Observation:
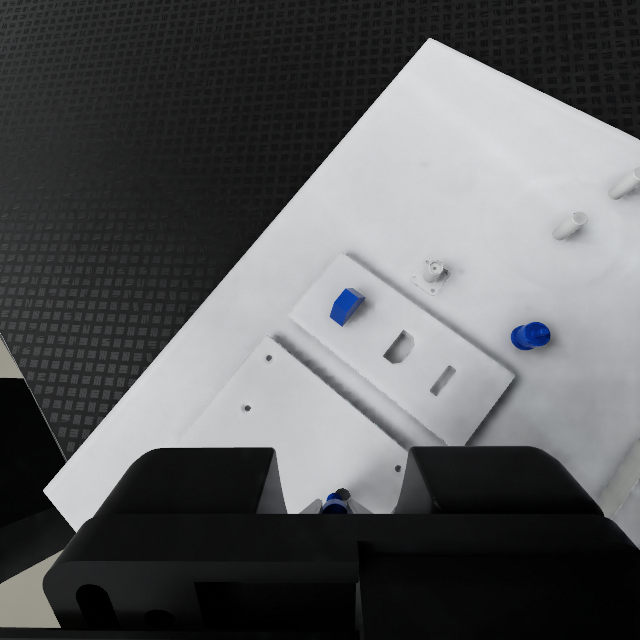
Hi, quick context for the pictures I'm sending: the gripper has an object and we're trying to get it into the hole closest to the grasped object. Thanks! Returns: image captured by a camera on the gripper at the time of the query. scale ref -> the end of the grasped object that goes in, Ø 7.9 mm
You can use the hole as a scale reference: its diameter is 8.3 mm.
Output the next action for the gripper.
Swing the object's rear end 5° to the left and 4° away from the viewer, pivoting on its leading end. Shift the object 3.7 mm to the right and 1.2 mm toward the viewer. Then push it straight in.
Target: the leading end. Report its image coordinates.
(334, 501)
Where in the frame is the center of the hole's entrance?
(342, 497)
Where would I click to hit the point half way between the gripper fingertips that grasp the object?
(333, 507)
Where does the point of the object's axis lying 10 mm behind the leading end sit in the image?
(334, 507)
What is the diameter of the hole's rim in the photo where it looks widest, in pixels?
18
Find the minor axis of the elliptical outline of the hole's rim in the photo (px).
16
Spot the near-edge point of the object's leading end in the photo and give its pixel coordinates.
(336, 492)
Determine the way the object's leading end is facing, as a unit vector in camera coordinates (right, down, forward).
[0.03, 0.25, 0.97]
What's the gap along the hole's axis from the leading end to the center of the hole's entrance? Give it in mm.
5.3 mm
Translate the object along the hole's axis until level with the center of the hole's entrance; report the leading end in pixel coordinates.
(335, 497)
